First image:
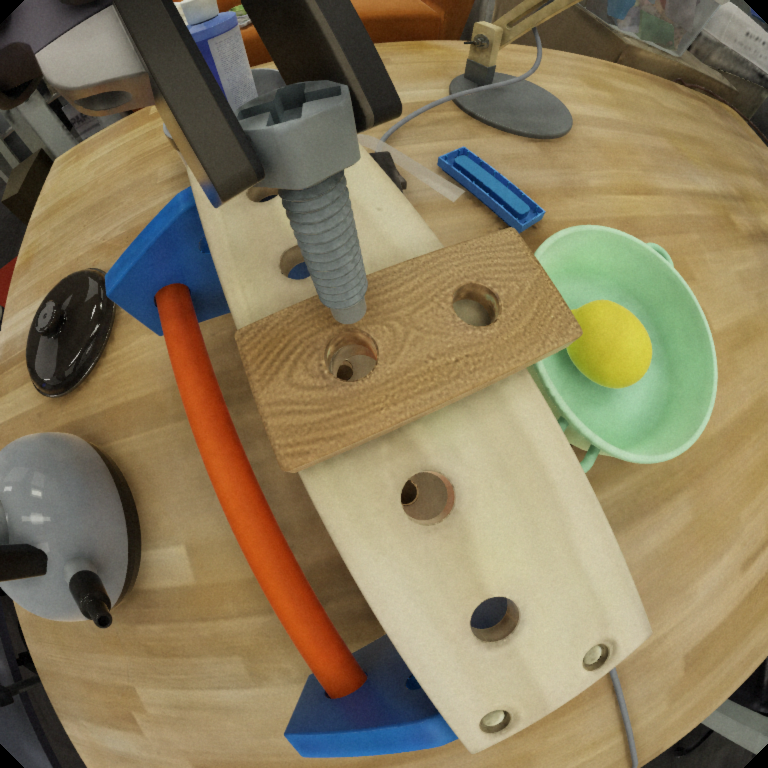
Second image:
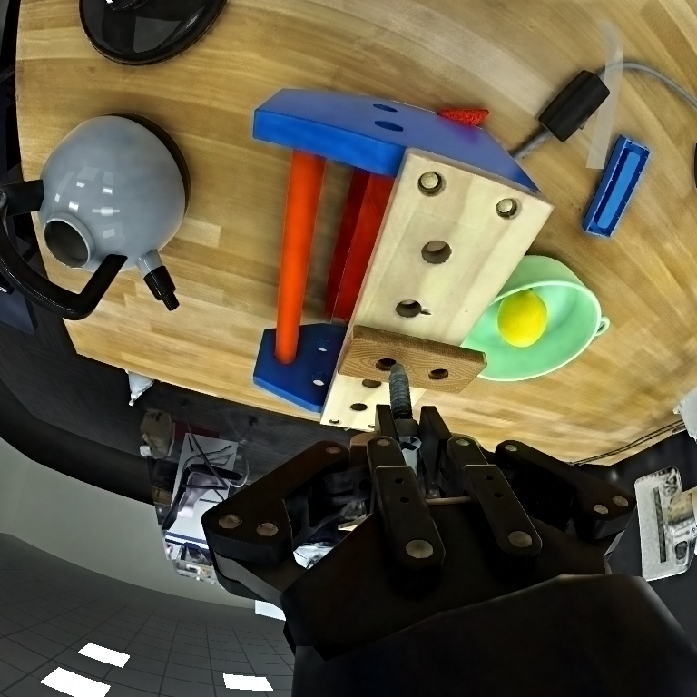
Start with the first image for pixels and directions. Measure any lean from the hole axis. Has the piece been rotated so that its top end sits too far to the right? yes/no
no

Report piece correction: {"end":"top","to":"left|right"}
{"end":"top","to":"right"}

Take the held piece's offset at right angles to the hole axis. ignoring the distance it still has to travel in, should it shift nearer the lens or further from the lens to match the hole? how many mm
nearer the lens, 8.6 mm

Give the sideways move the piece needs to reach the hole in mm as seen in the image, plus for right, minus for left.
-2.0 mm

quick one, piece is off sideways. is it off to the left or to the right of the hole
to the right

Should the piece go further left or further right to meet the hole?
left

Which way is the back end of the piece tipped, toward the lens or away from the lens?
Away from the lens

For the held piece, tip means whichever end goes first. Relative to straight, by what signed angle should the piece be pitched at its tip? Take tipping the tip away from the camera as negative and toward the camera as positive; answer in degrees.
-9°

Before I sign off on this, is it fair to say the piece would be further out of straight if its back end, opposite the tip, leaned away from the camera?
Yes
